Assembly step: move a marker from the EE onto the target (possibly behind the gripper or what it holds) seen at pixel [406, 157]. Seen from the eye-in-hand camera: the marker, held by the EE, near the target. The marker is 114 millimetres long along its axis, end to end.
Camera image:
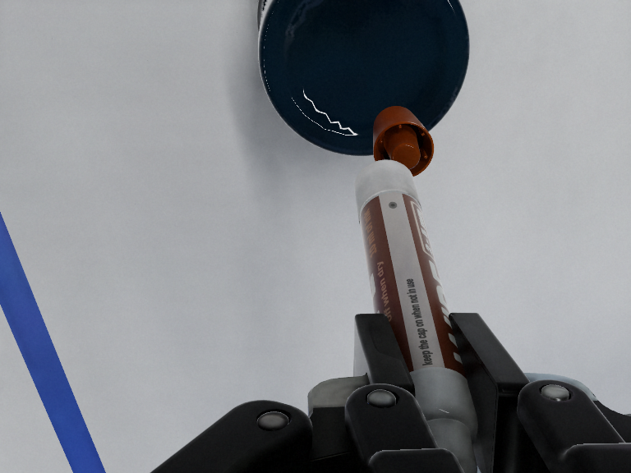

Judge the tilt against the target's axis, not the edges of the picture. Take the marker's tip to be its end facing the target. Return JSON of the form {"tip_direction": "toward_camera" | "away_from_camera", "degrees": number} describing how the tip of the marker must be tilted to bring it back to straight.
{"tip_direction": "away_from_camera", "degrees": 10}
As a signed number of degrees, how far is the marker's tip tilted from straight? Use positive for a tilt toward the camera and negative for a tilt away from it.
+10°
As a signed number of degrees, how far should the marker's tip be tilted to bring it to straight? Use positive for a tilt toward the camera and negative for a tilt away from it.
-10°
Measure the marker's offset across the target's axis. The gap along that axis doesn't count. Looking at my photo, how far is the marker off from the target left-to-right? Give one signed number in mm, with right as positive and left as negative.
-9 mm
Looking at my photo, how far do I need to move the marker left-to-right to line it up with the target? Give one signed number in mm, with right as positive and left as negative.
+9 mm
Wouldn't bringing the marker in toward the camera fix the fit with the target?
Yes
